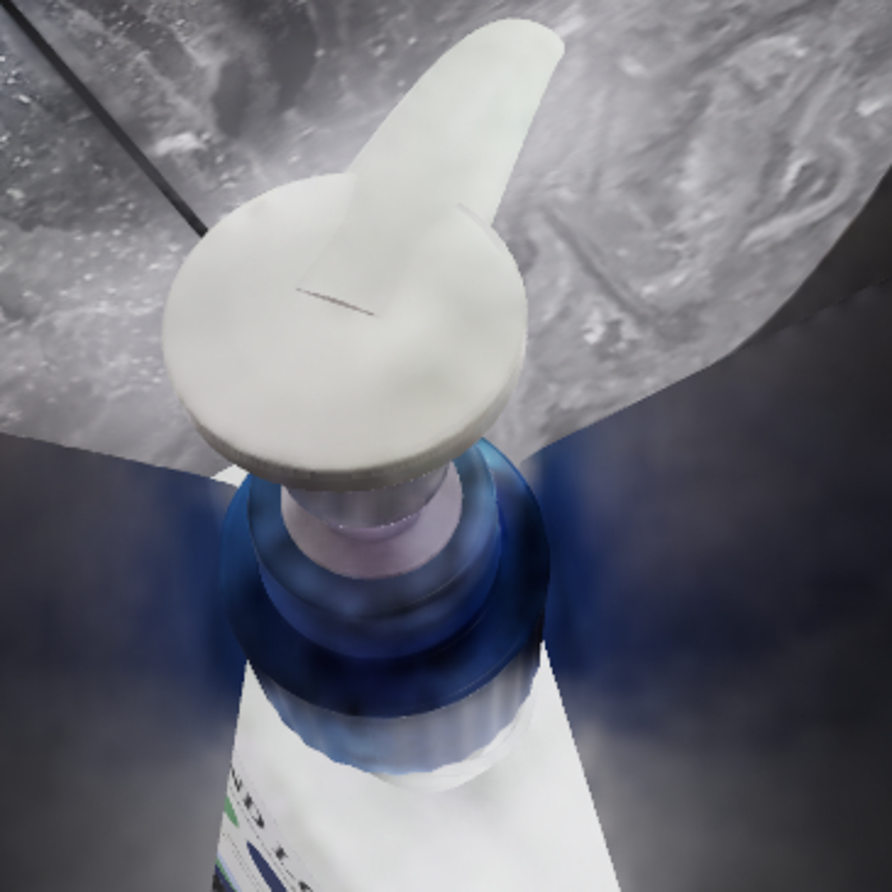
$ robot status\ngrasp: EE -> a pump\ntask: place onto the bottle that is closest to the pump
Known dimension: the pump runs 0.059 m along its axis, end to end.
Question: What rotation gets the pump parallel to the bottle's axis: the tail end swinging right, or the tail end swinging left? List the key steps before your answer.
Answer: Leading end at [394, 627]
50 mm back along its center line: [351, 366]
If it were straight, that would be at [554, 408]
The difference has a component of 190.7 px left
At about 14.7 px/mm, that's 190.7 / 14.7 = 13.0 mm
Its tail end leans asin(13.0 / 50) = 15° that way, so its leading end points right
Final answer: Right
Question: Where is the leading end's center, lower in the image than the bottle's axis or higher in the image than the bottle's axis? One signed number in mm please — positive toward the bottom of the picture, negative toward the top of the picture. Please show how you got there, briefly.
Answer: Leading end at [394, 627], bottle at [438, 667]
Gap along the axis ≈ 28.0 mm
Pushed straight on, it lands at [348, 690]
Its miss has a component of 24.6 px toward the bottom of the picture
Scale that way ≈ 7.95 px/mm
Offset = 24.6 / 7.95 = 3.1 mm
Final answer: +3.1
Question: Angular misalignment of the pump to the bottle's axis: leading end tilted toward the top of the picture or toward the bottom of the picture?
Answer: Down
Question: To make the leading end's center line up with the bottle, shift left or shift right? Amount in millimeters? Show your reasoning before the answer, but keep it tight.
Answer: Leading end at [394, 627], bottle at [438, 667]
Gap along the axis ≈ 28.0 mm
Pushed straight on, it lands at [348, 690]
Its miss has a component of 92.4 px left
Scale that way ≈ 7.63 px/mm
Offset = 92.4 / 7.63 = 12.1 mm
Final answer: 12.1 mm right
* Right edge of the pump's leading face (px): [541, 617]
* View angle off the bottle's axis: 21°
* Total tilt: 16°
